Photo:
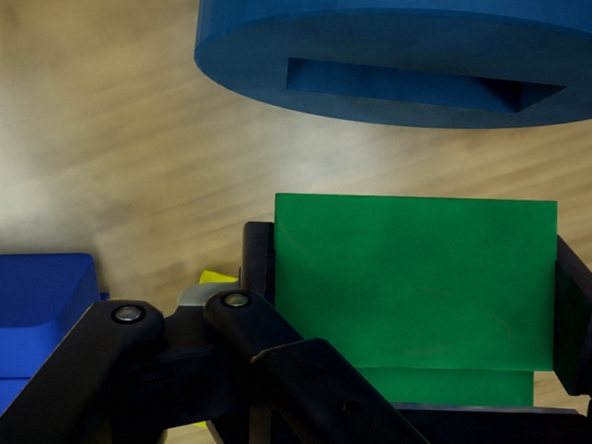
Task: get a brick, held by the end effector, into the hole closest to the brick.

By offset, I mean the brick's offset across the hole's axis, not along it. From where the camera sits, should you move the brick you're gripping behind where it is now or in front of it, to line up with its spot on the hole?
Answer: Behind

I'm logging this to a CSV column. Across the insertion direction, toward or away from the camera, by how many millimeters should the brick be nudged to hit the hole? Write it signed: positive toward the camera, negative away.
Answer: -9

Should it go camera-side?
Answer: No.

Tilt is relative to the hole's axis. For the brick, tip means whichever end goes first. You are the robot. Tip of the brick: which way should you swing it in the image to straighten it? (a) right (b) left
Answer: a

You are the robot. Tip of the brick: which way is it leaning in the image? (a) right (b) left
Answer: b
